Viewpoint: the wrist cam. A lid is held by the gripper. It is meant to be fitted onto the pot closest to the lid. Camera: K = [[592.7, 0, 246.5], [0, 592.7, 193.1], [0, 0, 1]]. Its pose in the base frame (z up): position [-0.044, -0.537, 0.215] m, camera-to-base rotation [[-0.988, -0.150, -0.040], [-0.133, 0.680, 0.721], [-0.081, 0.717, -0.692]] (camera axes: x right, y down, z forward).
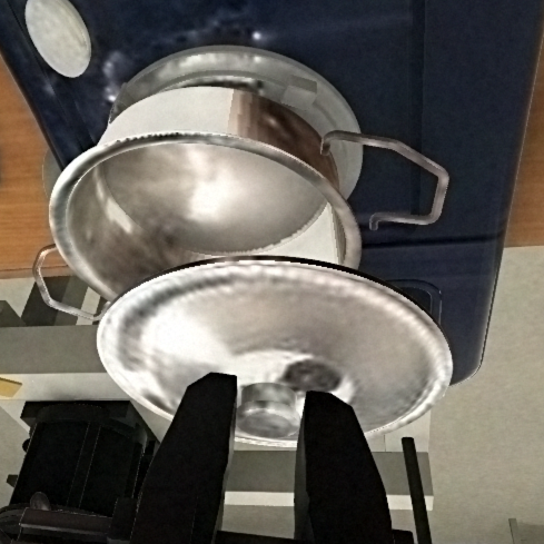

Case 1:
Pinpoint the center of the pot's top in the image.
(202, 252)
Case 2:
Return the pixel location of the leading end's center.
(272, 365)
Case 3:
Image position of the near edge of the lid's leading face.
(295, 254)
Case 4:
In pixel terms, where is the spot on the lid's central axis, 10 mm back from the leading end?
(269, 400)
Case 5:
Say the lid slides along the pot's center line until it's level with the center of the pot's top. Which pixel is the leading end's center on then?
(277, 278)
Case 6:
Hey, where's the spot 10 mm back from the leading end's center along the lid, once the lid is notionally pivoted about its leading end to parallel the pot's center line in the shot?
(270, 400)
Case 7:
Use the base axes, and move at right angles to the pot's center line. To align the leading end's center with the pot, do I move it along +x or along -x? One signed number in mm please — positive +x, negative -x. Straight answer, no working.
23.8
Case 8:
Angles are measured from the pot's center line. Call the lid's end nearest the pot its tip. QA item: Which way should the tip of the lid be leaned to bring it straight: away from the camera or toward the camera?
The tip should be leaned 1.6° toward the camera.
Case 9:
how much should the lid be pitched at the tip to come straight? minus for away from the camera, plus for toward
+1.6°
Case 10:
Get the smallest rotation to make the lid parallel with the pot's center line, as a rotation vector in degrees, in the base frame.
[-2, -1, 0]
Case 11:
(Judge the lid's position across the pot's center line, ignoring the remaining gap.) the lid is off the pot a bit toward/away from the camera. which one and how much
away, 8.6 mm
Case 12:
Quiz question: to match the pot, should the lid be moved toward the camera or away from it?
Toward it
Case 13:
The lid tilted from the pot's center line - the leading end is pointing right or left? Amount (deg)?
0.9° right
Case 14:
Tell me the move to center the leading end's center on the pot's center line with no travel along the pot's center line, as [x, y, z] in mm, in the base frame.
[23.8, -7.2, 0.0]
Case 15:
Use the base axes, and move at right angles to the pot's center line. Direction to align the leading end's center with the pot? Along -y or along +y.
-y
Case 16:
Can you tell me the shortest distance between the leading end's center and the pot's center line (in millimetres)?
24.9
